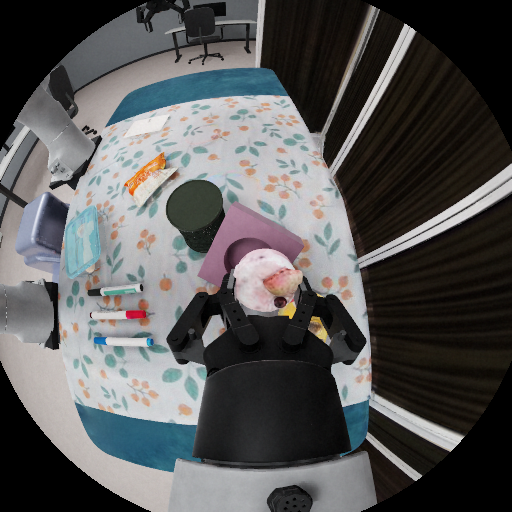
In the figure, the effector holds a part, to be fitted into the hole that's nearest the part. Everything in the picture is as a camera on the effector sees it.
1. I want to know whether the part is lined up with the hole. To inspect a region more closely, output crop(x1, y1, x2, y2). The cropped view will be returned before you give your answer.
crop(180, 170, 350, 340)
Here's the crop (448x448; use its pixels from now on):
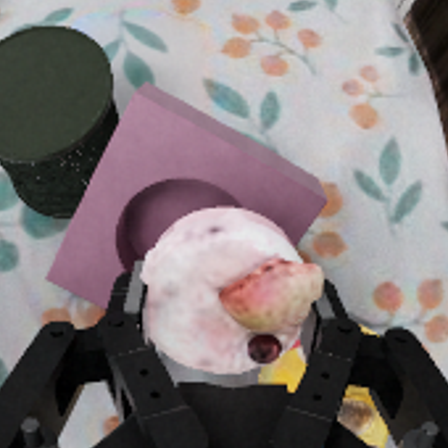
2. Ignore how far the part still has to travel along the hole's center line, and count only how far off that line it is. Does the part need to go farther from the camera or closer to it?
Farther from the camera, by 8.0 mm.
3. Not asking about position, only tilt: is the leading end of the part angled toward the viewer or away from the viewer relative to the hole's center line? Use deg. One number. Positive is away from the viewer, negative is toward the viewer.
-2
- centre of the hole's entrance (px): [184, 244]
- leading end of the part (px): [224, 272]
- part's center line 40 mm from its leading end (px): [223, 334]
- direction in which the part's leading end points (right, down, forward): [0.05, -0.47, 0.88]
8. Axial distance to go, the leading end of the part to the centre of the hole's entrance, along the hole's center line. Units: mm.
Hard to tell at this size: about 27 to 52 mm. A closer look would help.
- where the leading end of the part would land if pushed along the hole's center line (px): [225, 234]
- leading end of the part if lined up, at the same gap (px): [177, 283]
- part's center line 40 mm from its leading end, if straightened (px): [221, 330]
